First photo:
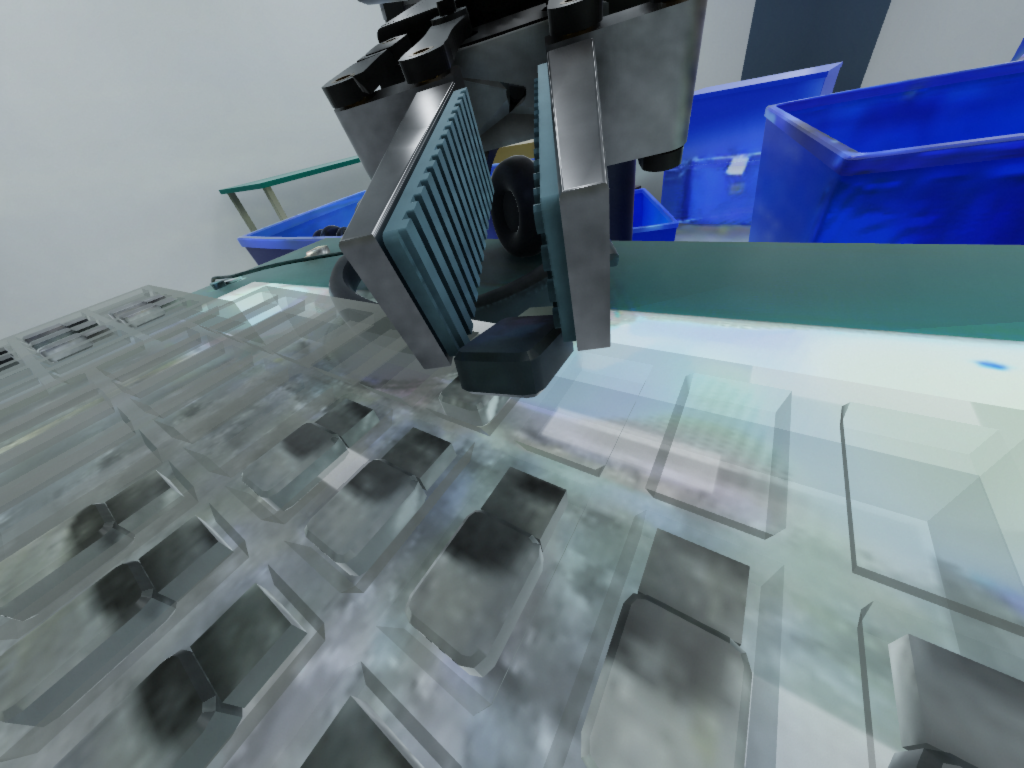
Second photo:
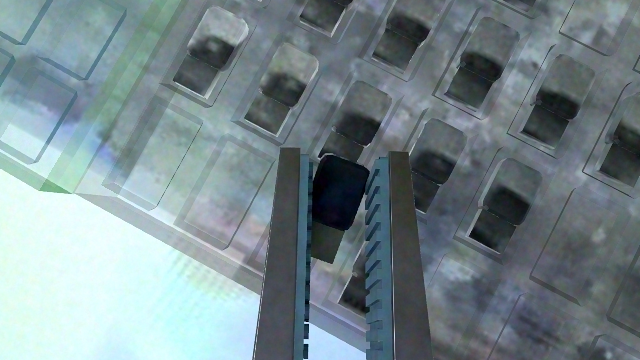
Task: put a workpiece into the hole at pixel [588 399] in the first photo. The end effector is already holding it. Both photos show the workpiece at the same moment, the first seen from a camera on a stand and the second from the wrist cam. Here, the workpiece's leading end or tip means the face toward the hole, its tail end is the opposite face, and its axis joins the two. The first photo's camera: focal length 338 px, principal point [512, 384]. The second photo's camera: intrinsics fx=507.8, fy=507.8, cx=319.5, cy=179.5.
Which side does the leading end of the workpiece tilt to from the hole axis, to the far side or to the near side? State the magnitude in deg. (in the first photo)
13° to the near side
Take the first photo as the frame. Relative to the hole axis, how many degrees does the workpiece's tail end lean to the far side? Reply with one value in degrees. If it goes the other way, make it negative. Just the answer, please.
13
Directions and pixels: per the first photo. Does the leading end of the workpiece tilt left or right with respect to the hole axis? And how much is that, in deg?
1° right
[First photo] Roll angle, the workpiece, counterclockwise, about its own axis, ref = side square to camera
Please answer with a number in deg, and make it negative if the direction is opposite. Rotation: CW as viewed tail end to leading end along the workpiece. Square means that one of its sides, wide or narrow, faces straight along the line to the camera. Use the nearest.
-27
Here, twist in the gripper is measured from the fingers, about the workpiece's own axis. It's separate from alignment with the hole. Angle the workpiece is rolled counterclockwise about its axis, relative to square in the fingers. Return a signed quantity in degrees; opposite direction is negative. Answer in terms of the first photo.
-18
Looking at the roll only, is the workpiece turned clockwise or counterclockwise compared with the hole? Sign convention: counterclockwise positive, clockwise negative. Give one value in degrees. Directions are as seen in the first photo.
8
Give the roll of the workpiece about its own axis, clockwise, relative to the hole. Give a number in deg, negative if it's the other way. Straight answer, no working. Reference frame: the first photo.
-8
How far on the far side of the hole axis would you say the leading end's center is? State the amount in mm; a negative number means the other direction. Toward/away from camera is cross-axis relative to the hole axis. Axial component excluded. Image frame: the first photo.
-8
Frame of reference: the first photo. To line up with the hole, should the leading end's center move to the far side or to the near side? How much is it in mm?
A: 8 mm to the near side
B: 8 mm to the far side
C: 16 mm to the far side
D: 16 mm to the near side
B
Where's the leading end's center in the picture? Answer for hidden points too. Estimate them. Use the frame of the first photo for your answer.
[533, 359]
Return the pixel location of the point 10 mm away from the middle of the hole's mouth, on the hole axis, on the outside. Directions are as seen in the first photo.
[586, 365]
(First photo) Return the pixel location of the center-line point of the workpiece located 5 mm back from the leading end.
[528, 333]
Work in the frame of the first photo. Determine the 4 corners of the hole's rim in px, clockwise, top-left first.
[578, 351], [653, 365], [602, 472], [513, 439]
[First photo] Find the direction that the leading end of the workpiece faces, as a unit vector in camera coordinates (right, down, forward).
[0.18, 0.88, 0.43]
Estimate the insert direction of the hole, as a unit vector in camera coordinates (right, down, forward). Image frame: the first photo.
[0.17, 0.76, 0.62]
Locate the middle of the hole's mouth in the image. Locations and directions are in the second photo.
[298, 231]
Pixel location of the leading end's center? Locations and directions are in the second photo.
[329, 205]
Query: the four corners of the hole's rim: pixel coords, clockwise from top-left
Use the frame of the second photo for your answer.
[296, 169], [350, 198], [299, 293], [246, 264]
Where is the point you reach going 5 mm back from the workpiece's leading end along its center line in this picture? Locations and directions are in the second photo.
[330, 209]
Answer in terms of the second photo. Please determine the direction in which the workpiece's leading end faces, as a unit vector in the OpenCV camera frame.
[-0.01, -0.15, 0.99]
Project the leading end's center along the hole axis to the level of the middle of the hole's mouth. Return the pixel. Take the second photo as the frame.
[329, 207]
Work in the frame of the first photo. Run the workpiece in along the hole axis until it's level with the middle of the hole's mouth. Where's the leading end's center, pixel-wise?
[544, 427]
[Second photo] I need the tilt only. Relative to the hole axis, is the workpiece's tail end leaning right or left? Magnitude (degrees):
2° right
